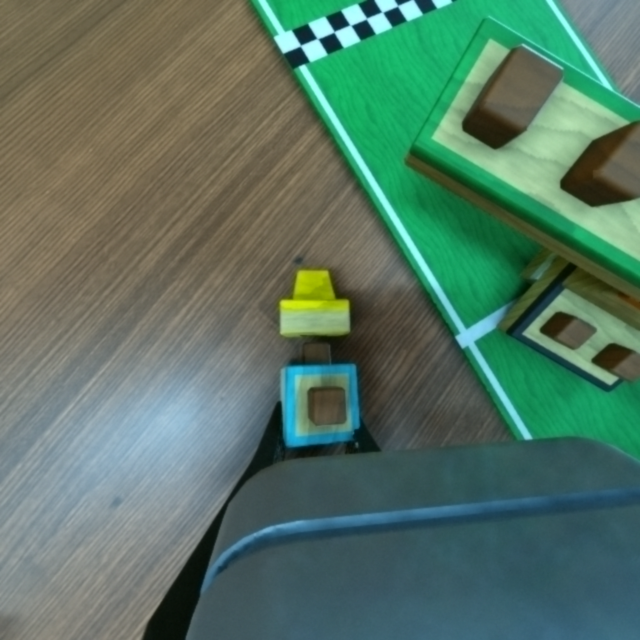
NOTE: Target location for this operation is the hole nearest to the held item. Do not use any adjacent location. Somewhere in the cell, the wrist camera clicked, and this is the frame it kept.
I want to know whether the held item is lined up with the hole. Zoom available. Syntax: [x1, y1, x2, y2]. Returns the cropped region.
[250, 320, 390, 460]
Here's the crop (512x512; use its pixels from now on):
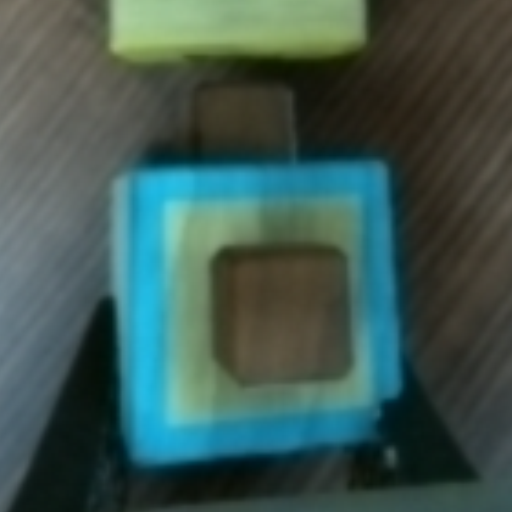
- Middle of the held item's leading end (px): (234, 85)
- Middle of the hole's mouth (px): (233, 56)
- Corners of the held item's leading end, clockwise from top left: (179, 91), (193, 79), (294, 78), (270, 90)
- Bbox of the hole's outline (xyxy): [182, 53, 289, 58]
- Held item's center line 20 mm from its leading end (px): (238, 234)
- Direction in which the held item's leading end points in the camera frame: [-0.03, -0.98, 0.21]
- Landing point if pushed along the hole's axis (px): (233, 56)
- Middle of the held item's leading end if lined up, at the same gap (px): (233, 85)
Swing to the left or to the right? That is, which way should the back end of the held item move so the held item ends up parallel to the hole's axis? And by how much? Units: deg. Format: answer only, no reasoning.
0 deg
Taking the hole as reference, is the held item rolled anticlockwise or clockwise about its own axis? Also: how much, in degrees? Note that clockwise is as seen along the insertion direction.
9 deg clockwise
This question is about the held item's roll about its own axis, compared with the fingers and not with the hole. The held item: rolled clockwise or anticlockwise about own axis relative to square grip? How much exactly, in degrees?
9 deg clockwise
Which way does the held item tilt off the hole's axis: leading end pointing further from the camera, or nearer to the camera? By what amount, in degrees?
7 deg further
